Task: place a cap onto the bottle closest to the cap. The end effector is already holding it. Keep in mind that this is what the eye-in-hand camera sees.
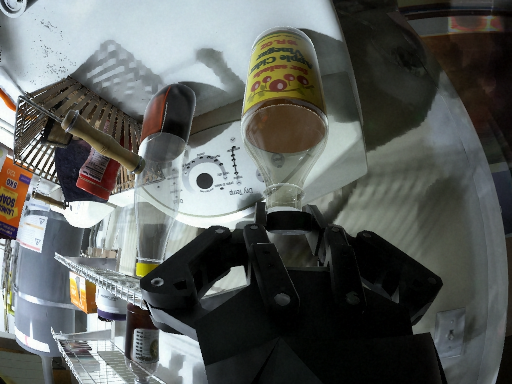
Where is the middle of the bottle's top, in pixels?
x=283, y=211

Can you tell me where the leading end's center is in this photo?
x=289, y=215

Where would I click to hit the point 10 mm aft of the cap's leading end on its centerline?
x=289, y=229

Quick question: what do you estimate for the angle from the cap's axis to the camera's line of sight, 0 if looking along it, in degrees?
79 degrees

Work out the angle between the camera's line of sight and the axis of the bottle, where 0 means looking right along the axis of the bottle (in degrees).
74 degrees

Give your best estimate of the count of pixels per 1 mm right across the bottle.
1.5

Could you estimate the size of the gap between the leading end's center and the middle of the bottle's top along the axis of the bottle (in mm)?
2 mm

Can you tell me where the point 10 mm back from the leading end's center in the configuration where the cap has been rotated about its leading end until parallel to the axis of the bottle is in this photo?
x=289, y=229

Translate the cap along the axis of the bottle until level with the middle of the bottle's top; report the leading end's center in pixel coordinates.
x=289, y=213

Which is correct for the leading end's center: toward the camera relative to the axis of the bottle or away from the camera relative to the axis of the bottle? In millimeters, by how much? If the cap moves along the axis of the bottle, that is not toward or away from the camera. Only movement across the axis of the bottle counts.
Unclear from this view: somewhere between 1 mm toward and 9 mm away. A closer look or another angle would help.

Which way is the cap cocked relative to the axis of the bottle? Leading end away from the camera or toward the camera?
toward

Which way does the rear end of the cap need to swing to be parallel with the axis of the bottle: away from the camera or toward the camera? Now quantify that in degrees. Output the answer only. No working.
toward, 4 degrees

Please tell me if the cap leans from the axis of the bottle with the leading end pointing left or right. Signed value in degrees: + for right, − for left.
0

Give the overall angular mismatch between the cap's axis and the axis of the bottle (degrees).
4 degrees
